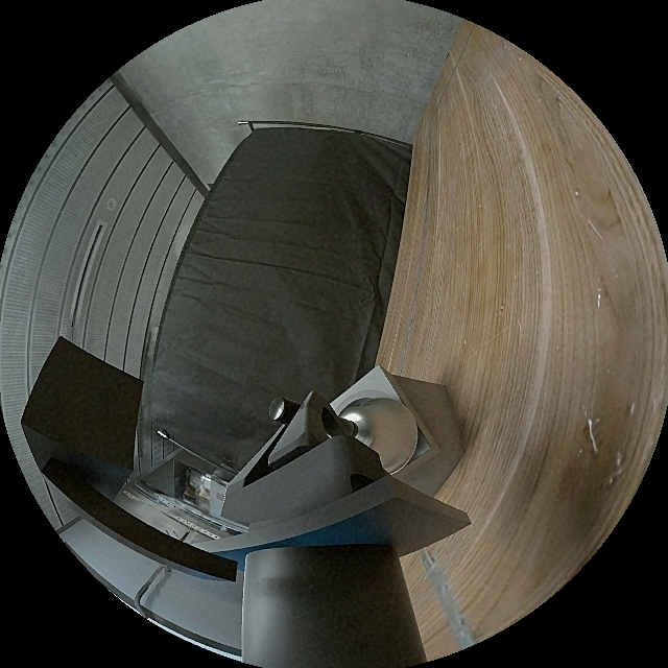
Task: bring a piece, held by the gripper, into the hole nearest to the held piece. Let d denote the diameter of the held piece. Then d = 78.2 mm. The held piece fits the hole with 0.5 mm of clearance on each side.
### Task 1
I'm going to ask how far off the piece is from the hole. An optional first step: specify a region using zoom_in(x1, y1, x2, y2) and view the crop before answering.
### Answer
zoom_in(230, 320, 500, 590)
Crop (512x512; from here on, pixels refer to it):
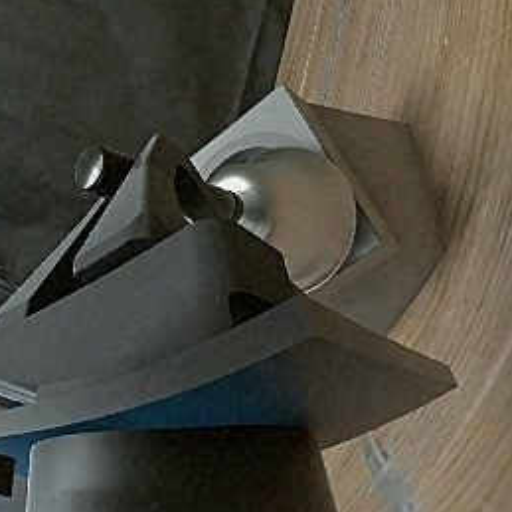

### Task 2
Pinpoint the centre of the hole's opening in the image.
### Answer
(249, 215)

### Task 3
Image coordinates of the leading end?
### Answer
(281, 221)

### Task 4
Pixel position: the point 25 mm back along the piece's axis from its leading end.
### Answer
(258, 216)

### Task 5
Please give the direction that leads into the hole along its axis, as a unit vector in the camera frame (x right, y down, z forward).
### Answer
[0.62, 0.49, 0.61]

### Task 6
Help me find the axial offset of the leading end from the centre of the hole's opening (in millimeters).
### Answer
6

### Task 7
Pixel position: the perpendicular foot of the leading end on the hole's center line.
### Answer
(242, 212)

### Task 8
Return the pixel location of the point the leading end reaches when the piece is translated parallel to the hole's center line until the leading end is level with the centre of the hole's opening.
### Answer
(287, 223)

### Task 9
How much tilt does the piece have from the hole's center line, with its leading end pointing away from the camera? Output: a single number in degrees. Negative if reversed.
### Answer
5

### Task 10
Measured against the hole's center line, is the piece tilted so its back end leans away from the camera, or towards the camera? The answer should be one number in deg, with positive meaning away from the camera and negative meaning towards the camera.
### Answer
-5

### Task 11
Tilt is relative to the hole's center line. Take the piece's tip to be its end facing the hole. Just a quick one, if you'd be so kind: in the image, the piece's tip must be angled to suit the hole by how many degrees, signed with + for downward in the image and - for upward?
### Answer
+2°

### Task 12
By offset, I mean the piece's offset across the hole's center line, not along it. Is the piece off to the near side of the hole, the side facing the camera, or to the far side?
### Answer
near

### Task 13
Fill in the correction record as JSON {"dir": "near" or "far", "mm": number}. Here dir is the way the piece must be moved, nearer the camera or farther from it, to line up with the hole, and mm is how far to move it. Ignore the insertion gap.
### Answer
{"dir": "far", "mm": 24}
